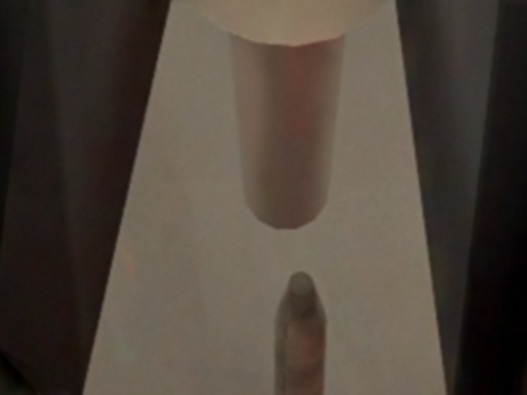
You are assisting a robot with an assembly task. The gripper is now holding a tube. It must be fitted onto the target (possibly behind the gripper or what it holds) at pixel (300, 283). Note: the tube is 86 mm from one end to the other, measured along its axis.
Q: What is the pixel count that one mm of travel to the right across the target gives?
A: 6.2
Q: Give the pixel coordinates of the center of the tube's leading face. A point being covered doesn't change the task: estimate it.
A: [286, 185]
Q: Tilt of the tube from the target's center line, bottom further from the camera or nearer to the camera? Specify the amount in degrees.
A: further, 14 deg
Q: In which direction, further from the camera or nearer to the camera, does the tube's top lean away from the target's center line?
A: nearer
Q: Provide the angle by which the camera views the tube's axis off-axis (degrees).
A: 19 deg
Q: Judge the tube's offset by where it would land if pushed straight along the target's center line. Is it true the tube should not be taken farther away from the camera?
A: No
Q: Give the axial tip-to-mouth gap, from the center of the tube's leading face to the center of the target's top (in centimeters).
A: 3.1 cm
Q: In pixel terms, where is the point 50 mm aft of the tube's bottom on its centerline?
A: [287, 19]
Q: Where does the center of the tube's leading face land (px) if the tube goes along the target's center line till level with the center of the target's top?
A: [286, 295]
